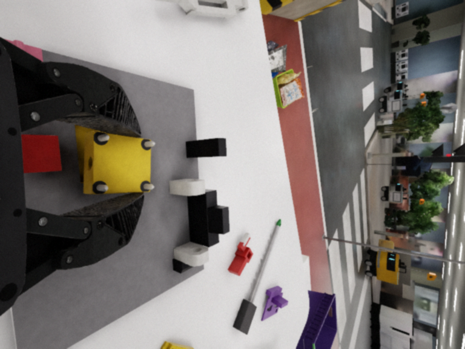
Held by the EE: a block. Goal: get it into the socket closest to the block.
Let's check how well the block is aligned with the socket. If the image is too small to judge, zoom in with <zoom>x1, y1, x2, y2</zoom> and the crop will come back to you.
<zoom>30, 110, 170, 250</zoom>
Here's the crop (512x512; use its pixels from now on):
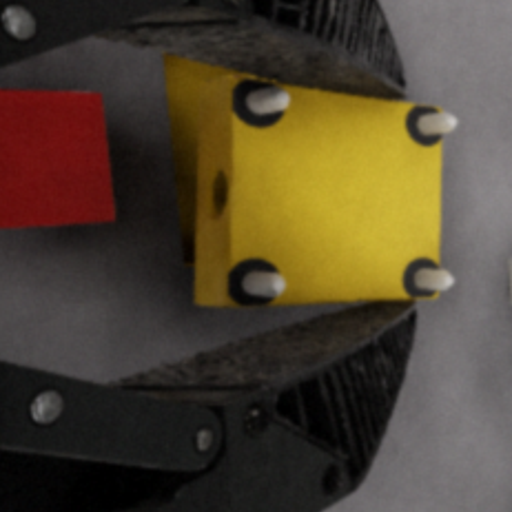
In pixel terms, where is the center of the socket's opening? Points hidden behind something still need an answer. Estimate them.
[289, 157]
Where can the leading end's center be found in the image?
[307, 199]
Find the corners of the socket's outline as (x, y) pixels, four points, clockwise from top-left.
[160, 46], [379, 62], [394, 246], [183, 269]
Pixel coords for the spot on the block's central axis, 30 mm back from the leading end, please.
[372, 196]
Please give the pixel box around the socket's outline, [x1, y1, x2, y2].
[160, 46, 394, 269]
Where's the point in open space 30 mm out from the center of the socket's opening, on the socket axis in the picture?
[349, 151]
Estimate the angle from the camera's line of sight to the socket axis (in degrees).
22°
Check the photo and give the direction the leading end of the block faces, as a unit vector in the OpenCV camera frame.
[-0.78, -0.01, 0.62]
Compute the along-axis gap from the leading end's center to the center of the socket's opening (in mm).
9 mm
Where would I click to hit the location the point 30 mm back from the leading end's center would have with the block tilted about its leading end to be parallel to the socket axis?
[370, 198]
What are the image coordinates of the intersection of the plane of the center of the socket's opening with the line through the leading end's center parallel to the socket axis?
[291, 199]
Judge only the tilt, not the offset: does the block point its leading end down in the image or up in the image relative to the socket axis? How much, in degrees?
Down, 1°
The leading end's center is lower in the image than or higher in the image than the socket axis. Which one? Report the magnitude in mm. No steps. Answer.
Lower, 10 mm
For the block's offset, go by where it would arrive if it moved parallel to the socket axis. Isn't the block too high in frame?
No
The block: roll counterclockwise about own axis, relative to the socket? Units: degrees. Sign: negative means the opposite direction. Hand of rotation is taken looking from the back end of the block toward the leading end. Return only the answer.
-6
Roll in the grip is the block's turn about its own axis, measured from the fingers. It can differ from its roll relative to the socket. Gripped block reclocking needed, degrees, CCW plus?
+4°
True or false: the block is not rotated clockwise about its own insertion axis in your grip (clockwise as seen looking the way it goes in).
False
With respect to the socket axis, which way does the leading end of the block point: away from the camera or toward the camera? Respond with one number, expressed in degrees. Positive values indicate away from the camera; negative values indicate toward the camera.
-1
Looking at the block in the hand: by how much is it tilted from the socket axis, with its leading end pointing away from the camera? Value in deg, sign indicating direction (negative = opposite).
-1
